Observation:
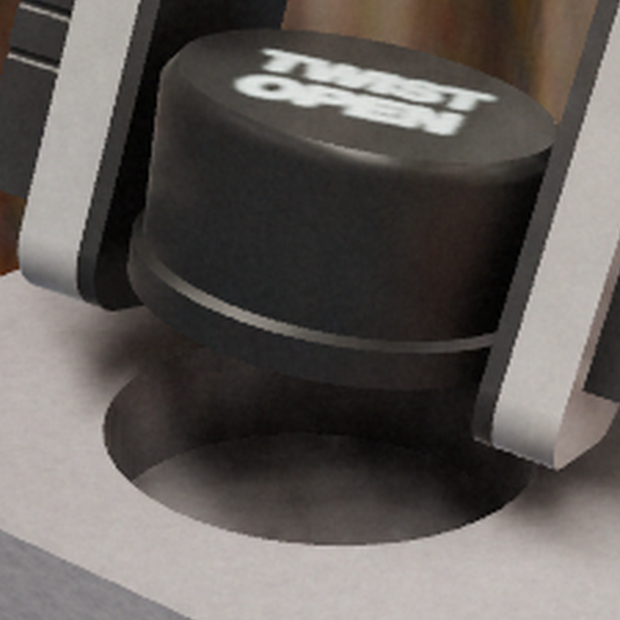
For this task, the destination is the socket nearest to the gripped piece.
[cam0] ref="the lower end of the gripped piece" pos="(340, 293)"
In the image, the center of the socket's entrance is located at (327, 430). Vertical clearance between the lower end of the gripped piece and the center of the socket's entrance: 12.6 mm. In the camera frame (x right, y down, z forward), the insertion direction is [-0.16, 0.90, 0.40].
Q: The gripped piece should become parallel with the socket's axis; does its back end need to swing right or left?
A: left

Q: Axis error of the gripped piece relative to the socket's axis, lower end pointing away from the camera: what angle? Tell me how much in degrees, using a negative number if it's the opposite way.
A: -1
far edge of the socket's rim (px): (335, 337)
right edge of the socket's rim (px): (539, 444)
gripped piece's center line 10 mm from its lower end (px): (362, 178)
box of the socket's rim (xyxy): [102, 336, 539, 546]
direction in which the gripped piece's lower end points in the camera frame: [-0.24, 0.90, 0.37]
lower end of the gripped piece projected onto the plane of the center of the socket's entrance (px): (329, 431)
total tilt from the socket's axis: 5°
